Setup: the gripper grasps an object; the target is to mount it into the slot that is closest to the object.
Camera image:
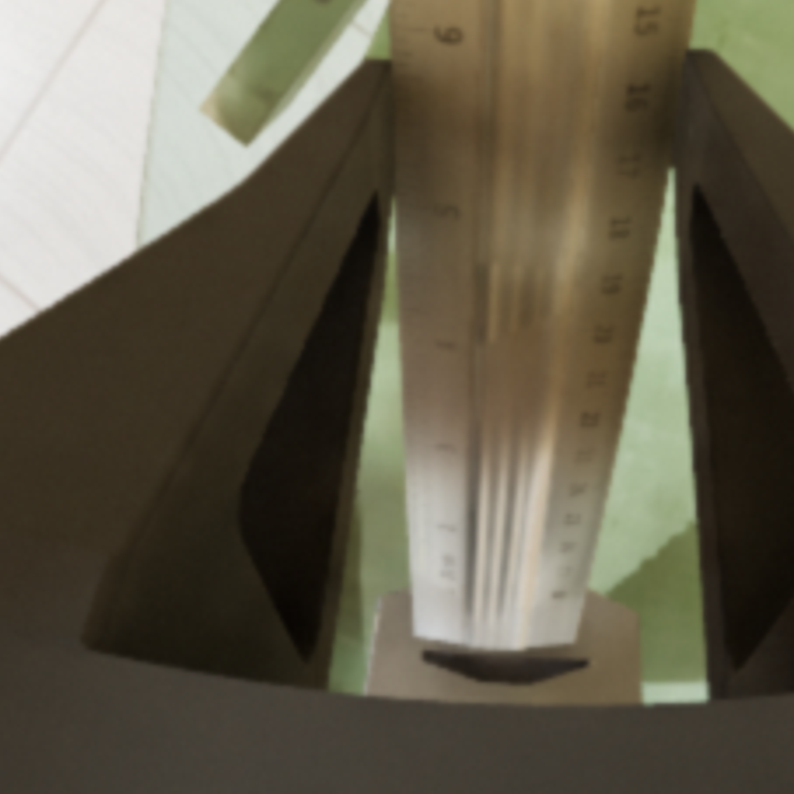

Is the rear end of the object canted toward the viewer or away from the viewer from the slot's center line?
Toward
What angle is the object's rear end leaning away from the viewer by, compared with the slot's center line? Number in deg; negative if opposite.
-2
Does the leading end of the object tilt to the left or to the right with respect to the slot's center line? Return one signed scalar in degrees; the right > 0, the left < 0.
1
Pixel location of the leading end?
(494, 643)
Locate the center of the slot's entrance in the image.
(505, 670)
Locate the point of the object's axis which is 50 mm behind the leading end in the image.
(503, 532)
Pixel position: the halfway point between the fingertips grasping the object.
(535, 99)
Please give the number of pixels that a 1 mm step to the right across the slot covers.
4.8
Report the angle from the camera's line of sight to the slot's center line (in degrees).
24 deg
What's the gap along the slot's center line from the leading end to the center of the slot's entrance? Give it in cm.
1.5 cm
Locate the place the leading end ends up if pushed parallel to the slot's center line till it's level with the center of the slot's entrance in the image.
(490, 670)
